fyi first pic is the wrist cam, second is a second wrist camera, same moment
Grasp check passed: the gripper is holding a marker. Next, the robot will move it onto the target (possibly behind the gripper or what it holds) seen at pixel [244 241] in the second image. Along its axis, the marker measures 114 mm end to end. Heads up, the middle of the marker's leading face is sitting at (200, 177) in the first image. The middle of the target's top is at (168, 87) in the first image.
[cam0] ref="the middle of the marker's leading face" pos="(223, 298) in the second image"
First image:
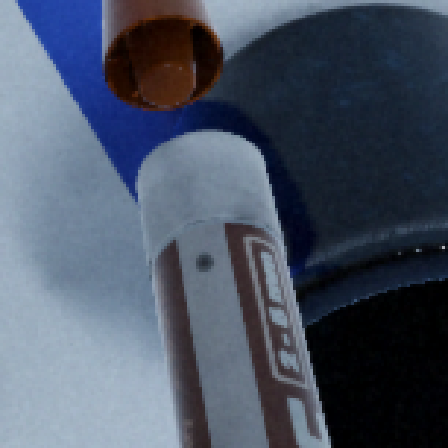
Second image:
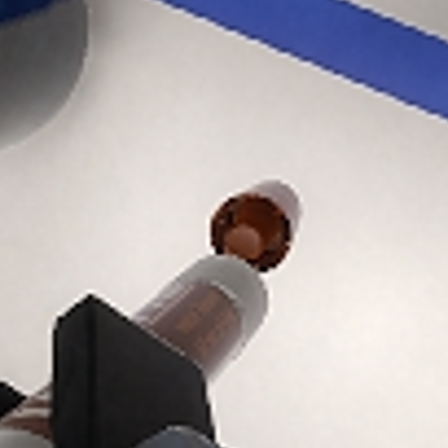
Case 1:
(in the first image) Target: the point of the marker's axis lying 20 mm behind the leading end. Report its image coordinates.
(221, 285)
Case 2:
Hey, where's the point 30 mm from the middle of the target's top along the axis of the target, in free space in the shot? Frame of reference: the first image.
(193, 223)
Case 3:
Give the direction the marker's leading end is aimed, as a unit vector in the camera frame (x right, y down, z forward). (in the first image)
[-0.06, -0.74, 0.67]
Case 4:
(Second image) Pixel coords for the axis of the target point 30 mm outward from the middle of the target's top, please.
(206, 285)
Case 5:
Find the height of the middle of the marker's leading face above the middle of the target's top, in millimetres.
25
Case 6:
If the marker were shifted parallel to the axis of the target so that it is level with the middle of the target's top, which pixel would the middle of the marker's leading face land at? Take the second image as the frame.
(253, 260)
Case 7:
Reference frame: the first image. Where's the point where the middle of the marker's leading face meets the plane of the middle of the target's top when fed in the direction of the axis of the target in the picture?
(177, 64)
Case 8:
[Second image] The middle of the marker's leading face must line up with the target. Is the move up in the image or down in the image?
up
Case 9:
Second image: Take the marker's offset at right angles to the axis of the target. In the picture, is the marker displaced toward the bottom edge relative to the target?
Yes
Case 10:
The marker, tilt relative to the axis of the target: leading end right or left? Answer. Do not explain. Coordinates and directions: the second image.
right
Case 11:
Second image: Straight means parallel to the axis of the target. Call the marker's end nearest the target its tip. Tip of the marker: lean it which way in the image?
Left
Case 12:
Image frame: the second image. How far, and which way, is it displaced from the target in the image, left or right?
2 mm right
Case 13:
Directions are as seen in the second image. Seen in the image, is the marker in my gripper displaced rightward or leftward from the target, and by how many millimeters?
Rightward, 2 mm
